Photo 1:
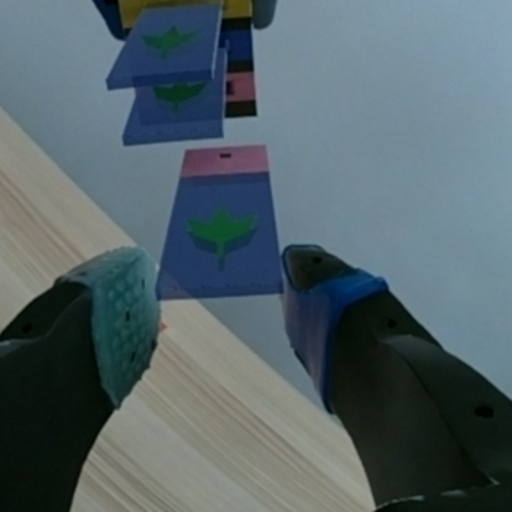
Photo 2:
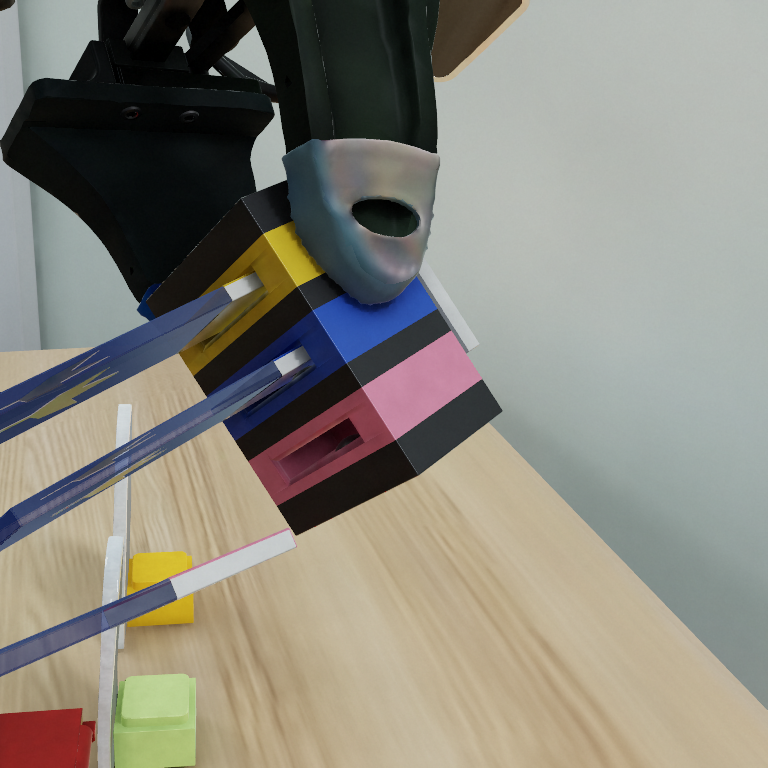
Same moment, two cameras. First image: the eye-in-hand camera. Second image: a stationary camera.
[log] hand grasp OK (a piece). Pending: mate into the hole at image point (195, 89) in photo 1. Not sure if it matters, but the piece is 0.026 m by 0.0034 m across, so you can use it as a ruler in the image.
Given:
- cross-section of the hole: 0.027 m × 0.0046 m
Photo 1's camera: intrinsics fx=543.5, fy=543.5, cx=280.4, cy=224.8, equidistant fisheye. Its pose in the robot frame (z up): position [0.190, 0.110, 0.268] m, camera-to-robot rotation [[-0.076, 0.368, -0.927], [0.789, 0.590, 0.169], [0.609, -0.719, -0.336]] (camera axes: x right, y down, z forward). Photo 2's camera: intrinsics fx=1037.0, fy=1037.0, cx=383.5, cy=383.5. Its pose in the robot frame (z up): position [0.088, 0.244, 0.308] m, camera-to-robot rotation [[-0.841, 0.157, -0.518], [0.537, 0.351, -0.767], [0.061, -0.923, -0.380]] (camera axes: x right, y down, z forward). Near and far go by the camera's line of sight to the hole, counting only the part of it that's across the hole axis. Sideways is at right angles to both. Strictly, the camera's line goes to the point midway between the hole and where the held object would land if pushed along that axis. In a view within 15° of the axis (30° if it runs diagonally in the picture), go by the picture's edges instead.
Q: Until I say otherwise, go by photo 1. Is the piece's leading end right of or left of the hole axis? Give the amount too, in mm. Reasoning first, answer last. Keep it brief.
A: Leading end at x=226, y=151, hole at x=195, y=89
Gap along the axis ≈ 29.6 mm
Pushed straight in, it lands at x=228, y=107
Its miss has a component of 34.6 px right
Scale that way ≈ 2.75 px/mm
Offset = 34.6 / 2.75 = 12.6 mm
So: right, 12.6 mm
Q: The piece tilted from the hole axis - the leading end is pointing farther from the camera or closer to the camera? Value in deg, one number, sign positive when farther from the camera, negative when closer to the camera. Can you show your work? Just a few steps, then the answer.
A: If it were straight, the piece would be seen about 33° from end-on
It's seen about 21° from end-on
Its rear end leans 33 - 21 = 12° closer to the camera, so its leading end points farther from the camera
So: 12
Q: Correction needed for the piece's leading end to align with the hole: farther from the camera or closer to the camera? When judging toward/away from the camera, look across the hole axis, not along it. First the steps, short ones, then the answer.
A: Photo 1: leading end at x=226, y=151, hole at x=195, y=89
Photo 2: leading end at x=254, y=554, hole at x=316, y=450
Let g be the gap along the axis, d the offset away from photo 1's camera, and s the offset to the right in photo 1
s ≈ 12.6 mm
In photo 1 it looks 17.8 mm out along the axis: 0.45 g + 0.89 d - 0.06 s = 17.8
In photo 2 it looks 17.8 mm out along the axis: 0.82 g + 0.13 d - 0.56 s = 17.8
Solving: g = 29.4 mm, d = 6.0 mm
So: closer
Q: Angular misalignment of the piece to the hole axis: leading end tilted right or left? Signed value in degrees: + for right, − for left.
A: 1
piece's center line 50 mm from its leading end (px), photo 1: x=222, y=227
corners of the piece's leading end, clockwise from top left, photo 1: x=185, y=148, x=266, y=143, x=266, y=153, x=186, y=158
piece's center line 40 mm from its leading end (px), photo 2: x=25, y=653
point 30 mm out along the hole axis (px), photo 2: x=197, y=529
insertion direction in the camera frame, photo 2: [0.64, -0.41, 0.65]
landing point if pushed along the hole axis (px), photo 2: x=371, y=470
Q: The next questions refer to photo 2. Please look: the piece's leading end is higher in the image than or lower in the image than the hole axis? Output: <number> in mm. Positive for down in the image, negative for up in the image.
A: 8.9
